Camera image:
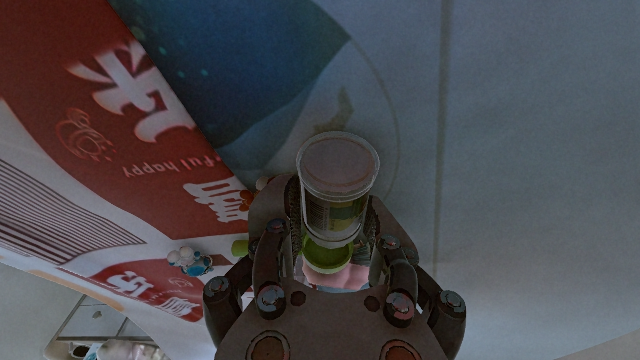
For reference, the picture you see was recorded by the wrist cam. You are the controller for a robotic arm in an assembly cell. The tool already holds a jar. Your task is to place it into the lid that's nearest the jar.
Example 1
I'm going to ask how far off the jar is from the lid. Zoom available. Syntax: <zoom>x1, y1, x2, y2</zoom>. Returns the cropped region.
<zoom>270, 100, 470, 300</zoom>
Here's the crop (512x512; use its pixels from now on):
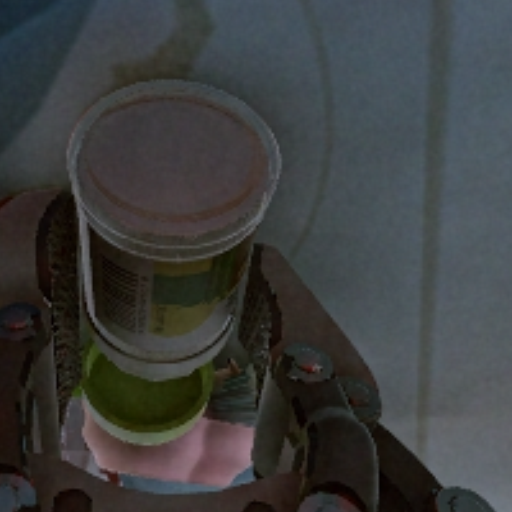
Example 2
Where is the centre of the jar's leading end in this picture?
(156, 320)
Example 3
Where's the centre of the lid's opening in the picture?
(146, 367)
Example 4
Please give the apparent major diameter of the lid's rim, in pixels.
120
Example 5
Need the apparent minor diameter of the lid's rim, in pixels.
107
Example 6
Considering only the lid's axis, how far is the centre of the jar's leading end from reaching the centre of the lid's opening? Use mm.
24 mm
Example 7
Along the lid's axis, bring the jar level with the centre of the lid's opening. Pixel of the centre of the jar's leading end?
(152, 361)
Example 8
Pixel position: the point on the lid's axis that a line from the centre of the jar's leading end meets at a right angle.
(149, 326)
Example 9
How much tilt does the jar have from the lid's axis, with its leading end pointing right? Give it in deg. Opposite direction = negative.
0
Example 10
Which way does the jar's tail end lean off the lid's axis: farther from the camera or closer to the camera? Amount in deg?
6° closer
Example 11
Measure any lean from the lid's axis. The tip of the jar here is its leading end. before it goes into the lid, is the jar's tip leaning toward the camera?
no
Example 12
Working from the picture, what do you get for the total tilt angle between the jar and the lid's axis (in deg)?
6
